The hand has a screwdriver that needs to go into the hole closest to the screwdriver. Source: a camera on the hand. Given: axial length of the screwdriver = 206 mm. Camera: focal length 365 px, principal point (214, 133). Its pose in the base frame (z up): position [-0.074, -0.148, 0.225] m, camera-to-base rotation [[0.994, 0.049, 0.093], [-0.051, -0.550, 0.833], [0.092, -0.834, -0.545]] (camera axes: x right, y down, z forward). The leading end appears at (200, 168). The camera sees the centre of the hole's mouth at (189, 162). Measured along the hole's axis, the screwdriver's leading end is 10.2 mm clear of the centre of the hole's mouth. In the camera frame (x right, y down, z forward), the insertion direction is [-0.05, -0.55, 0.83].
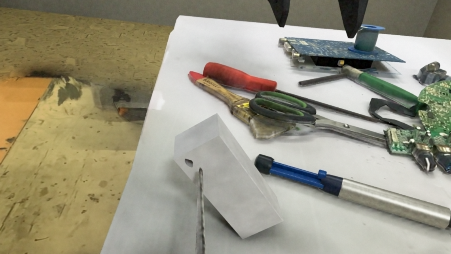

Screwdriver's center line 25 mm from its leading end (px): (200, 196)
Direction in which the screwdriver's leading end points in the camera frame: [-0.03, -0.51, 0.86]
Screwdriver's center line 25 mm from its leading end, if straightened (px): (201, 197)
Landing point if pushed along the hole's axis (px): (200, 158)
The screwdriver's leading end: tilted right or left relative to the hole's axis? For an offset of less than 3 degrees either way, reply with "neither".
neither
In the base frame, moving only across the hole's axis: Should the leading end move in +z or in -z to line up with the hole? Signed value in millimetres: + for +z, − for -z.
-4
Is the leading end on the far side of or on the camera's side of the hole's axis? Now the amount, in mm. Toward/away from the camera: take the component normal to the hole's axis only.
4 mm to the camera's side
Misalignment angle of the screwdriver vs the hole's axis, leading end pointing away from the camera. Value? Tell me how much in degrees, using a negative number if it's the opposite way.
2.6
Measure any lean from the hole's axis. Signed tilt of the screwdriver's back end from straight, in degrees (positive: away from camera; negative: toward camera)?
-2.6°
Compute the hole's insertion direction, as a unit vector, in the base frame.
[0.00, 1.00, 0.00]
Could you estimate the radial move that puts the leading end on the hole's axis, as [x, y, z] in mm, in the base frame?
[-6.6, 0.0, -4.1]
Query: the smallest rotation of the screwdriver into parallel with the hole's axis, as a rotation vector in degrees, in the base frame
[3, 0, 1]
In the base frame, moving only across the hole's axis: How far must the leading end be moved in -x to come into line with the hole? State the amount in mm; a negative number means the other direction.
7
